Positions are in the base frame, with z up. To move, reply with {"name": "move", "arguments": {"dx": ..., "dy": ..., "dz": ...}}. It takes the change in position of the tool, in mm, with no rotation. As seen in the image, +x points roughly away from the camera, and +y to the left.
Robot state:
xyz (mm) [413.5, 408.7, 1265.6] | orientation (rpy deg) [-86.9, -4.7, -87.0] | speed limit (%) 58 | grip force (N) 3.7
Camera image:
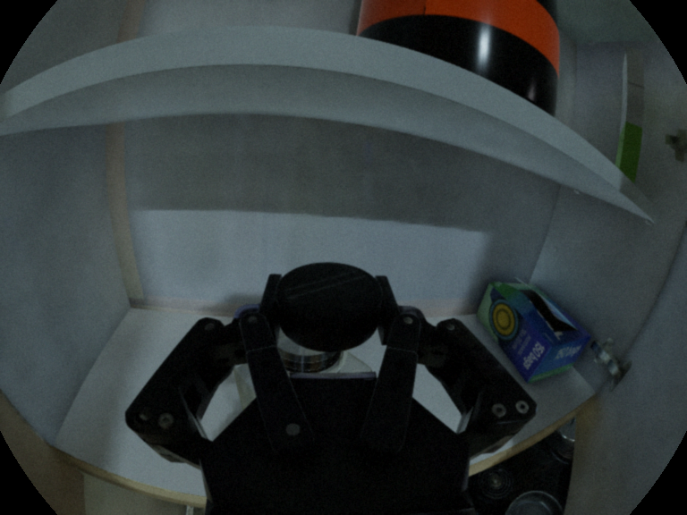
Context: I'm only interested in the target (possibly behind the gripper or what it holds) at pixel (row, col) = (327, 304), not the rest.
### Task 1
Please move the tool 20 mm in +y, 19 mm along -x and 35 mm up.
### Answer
{"name": "move", "arguments": {"dx": -19.0, "dy": 20.0, "dz": 35.0}}
